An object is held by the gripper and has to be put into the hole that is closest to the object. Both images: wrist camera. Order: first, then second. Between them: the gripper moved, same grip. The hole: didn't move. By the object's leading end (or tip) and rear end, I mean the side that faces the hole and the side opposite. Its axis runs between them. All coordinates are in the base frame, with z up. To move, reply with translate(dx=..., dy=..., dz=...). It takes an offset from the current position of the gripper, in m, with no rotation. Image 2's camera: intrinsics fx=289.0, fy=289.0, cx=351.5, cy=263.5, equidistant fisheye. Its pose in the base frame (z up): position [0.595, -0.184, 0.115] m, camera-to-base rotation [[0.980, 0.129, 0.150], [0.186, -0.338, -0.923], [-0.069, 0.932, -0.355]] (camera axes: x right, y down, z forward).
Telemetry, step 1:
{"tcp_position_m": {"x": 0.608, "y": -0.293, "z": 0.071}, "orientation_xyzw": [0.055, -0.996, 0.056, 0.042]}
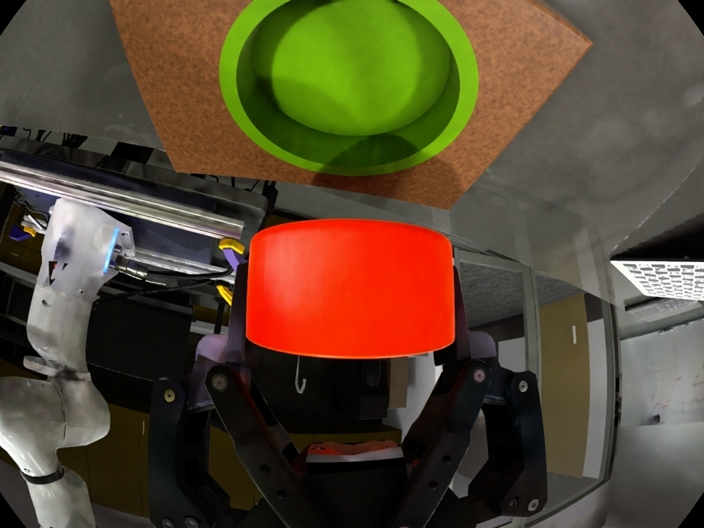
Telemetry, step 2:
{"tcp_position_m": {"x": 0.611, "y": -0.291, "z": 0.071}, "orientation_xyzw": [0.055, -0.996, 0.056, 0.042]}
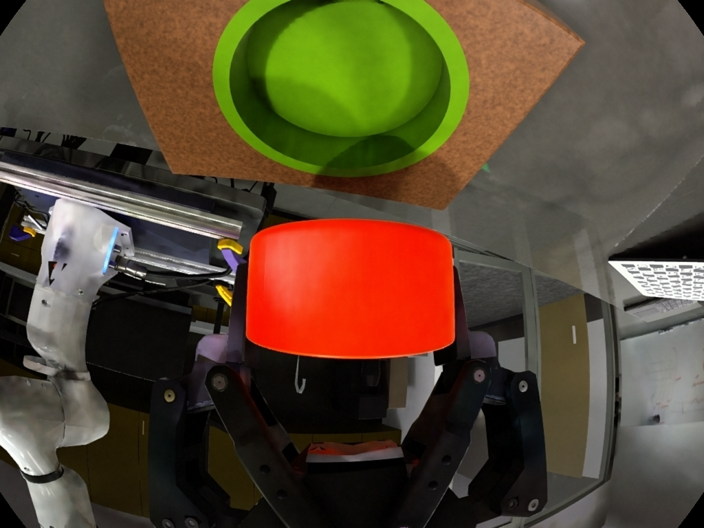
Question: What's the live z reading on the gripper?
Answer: 0.071

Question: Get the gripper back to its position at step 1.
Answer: translate(dx=-0.003, dy=-0.002, dz=0.000)

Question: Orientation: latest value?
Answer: [0.055, -0.996, 0.056, 0.042]

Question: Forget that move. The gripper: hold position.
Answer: translate(dx=0.000, dy=0.000, dz=0.000)
